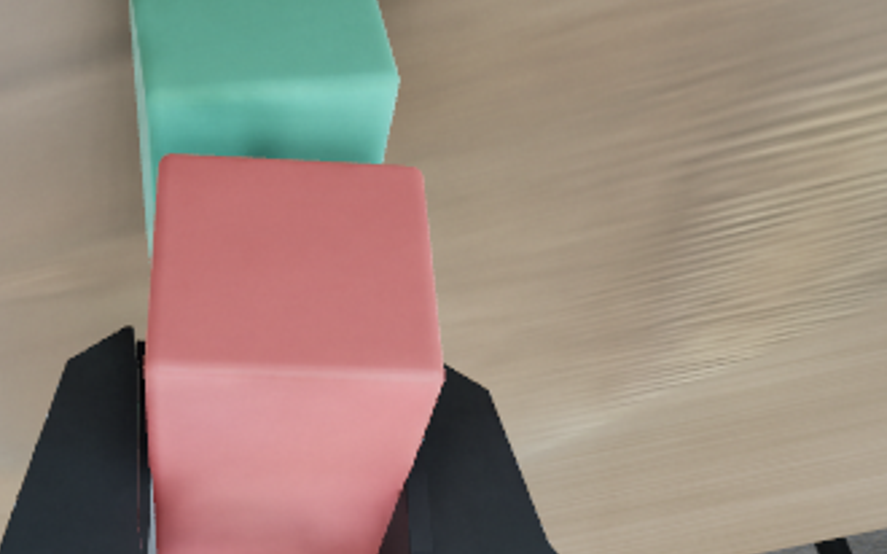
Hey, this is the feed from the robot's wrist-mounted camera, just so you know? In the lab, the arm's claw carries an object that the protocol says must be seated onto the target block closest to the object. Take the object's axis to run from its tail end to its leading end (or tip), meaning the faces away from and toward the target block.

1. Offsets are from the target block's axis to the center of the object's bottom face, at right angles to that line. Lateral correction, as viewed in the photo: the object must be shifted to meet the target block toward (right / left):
Right
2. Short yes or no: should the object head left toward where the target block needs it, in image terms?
No
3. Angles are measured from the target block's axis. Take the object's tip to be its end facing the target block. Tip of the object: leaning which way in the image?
Right
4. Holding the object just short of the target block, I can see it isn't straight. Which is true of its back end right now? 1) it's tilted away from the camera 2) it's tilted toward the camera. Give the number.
2
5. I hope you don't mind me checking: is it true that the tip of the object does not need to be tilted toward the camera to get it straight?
No
